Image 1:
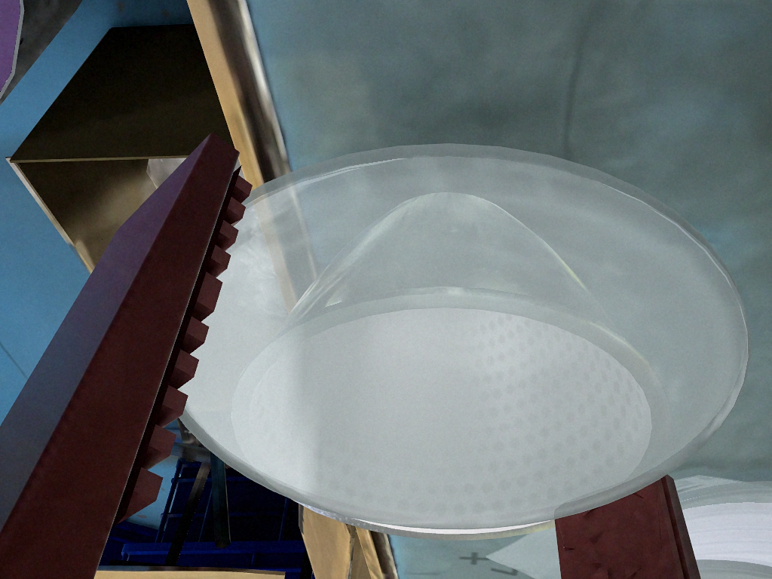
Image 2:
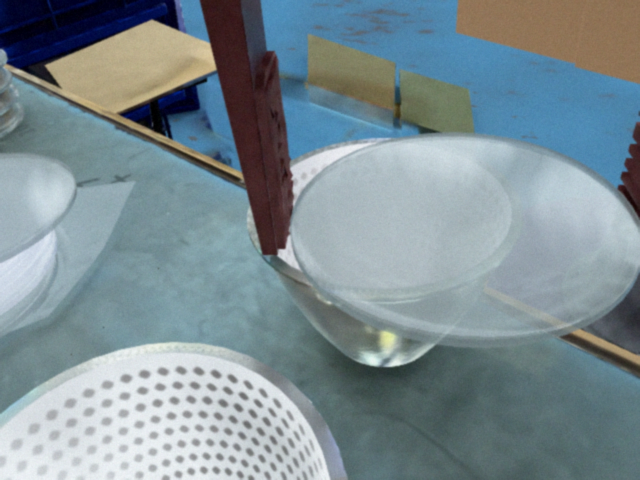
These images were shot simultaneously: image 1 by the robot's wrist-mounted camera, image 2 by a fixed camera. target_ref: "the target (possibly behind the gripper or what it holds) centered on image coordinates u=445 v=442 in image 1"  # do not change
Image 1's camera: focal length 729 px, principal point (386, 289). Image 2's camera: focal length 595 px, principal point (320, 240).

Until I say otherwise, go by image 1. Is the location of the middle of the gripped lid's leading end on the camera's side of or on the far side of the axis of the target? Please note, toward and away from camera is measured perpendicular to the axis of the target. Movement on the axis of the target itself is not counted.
Camera's side

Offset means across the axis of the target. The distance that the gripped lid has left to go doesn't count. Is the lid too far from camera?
No

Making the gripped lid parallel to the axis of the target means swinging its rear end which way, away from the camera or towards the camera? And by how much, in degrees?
0.2° towards

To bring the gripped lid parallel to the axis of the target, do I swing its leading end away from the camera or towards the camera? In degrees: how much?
0.2° away
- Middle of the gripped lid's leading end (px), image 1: (441, 381)
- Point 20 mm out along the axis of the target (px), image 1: (445, 550)
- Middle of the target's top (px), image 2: (381, 203)
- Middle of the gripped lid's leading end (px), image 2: (457, 221)
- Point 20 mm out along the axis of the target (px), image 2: (381, 140)
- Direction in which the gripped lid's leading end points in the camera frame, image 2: [0.07, 0.79, 0.61]
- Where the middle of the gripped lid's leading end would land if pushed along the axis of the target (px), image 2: (455, 237)
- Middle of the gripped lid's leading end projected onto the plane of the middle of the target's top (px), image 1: (441, 354)

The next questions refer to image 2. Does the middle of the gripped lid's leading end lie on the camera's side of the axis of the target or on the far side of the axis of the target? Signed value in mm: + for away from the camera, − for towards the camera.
-15

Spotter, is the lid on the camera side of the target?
Yes
